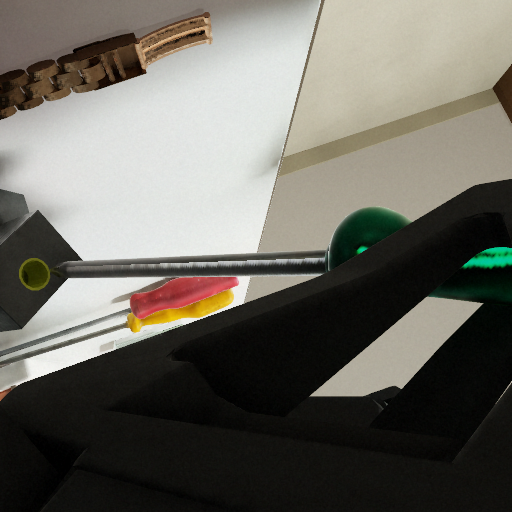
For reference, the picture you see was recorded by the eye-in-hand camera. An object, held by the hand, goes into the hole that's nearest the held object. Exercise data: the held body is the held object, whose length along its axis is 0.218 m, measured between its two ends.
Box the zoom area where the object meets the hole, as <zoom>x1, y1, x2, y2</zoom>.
<zoom>0, 230, 100, 330</zoom>
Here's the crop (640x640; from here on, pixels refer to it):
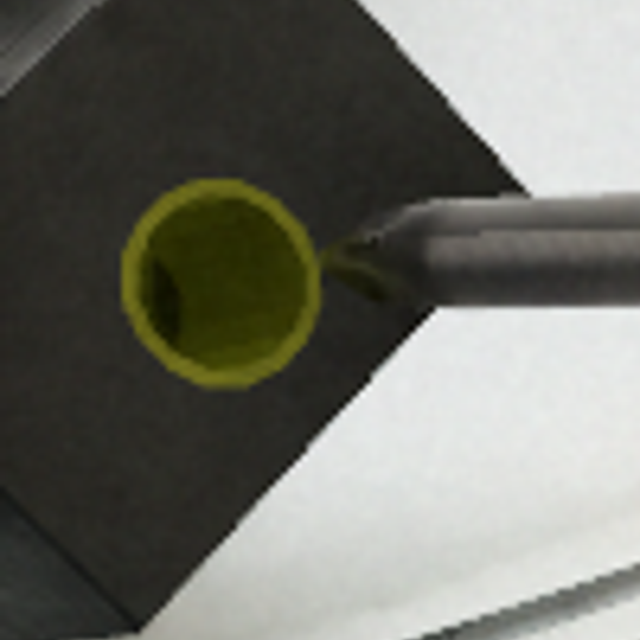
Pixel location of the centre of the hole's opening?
[223, 282]
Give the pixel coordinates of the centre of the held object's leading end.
[319, 259]
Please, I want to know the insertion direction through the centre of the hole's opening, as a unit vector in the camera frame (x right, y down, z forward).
[-0.73, 0.14, 0.67]
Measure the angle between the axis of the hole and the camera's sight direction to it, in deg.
28°
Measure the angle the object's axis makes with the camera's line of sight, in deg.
27°
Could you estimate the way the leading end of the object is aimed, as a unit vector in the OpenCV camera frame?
[-0.72, 0.03, 0.69]
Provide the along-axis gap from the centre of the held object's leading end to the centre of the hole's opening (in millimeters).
10.6 mm
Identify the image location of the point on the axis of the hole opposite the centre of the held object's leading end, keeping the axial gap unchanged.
[319, 258]
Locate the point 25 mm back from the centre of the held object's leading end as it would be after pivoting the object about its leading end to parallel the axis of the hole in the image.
[577, 194]
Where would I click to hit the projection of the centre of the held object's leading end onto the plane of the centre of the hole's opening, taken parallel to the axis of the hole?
[222, 283]
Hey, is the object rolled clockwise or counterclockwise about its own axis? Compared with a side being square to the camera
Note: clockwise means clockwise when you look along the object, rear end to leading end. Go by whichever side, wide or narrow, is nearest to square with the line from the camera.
Counterclockwise
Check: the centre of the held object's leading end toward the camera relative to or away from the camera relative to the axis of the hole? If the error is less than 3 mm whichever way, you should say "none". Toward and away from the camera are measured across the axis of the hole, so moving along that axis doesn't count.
none
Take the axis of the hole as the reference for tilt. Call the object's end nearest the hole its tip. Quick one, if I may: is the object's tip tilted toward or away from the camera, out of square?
Away
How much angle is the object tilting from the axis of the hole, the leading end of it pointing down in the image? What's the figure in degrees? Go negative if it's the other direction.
-6
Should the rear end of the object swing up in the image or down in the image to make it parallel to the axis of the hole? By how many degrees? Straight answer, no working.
Up, 6°
